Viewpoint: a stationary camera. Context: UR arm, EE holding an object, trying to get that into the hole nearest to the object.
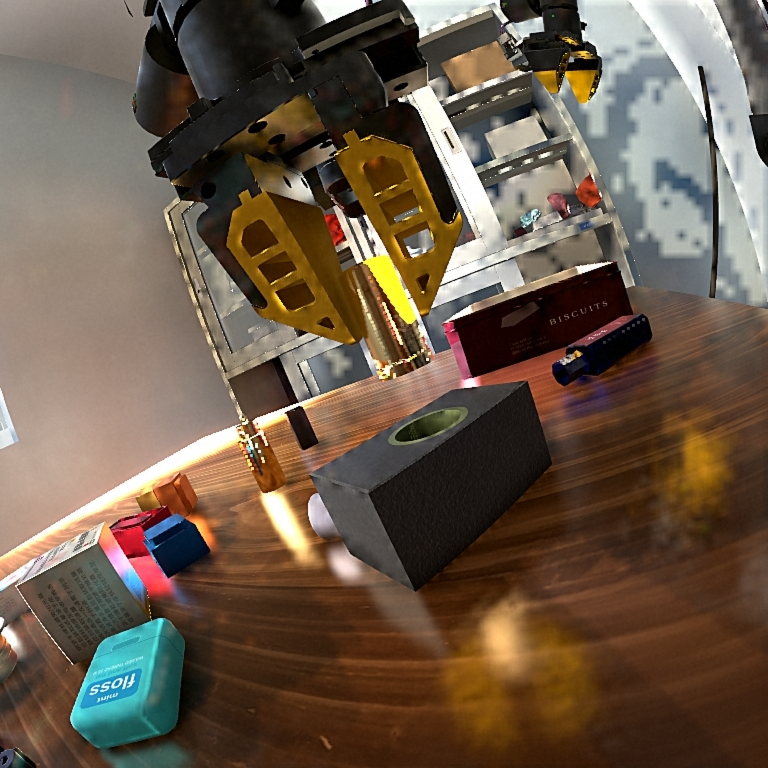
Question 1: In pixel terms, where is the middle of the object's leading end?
(407, 370)

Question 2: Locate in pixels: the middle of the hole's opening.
(427, 425)

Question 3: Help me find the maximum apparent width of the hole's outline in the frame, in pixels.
71 px

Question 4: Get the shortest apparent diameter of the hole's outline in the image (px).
20 px

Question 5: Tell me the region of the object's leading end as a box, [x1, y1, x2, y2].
[381, 358, 434, 381]

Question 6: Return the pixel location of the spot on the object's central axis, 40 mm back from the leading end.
(364, 269)

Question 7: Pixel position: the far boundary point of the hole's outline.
(424, 416)

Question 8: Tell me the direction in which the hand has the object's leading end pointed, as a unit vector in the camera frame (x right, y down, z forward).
[0.39, 0.91, 0.12]

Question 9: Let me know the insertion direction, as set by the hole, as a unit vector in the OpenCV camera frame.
[0.38, 0.92, 0.14]

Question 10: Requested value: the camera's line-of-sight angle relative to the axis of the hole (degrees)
74 deg

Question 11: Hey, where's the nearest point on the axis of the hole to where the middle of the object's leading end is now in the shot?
(406, 371)

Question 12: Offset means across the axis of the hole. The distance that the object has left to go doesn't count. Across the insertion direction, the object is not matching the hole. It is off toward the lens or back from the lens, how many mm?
Back from the lens, 3.5 mm.

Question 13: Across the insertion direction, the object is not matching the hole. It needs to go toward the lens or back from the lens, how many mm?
Toward the lens, 3.5 mm.

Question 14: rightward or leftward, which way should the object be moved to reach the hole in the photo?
leftward

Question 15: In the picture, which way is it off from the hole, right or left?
right
